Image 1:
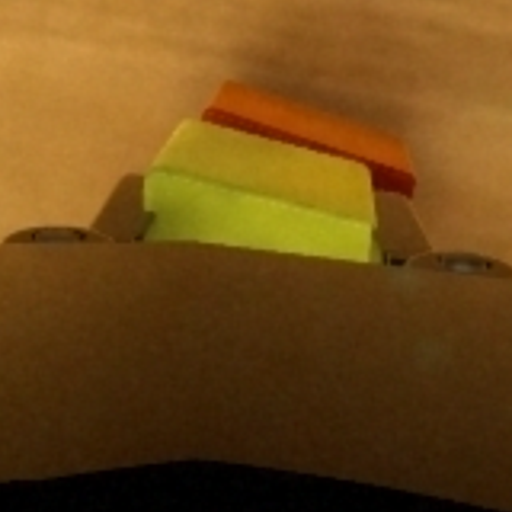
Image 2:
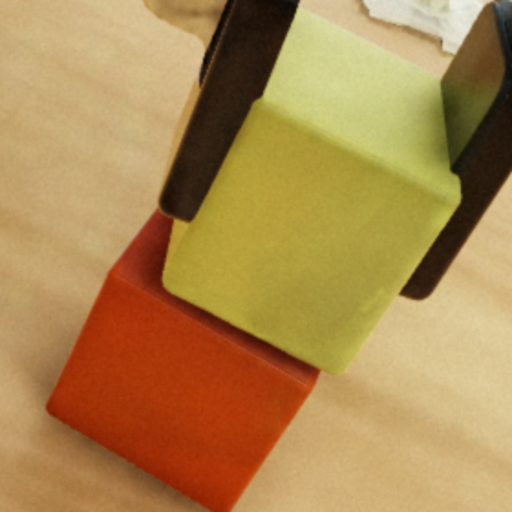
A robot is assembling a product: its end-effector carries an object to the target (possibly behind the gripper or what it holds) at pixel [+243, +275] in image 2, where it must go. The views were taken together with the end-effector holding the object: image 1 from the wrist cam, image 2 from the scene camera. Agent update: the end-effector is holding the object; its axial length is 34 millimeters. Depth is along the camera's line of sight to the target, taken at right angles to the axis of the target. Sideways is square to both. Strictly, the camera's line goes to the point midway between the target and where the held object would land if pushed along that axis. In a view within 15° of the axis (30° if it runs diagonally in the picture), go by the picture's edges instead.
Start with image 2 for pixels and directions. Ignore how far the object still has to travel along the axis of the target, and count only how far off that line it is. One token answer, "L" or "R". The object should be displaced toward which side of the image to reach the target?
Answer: L
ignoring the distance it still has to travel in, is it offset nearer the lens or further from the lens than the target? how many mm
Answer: further from the lens, 0.8 mm
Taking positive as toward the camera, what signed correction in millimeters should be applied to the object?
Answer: +0.8 mm
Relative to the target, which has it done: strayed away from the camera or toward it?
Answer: away
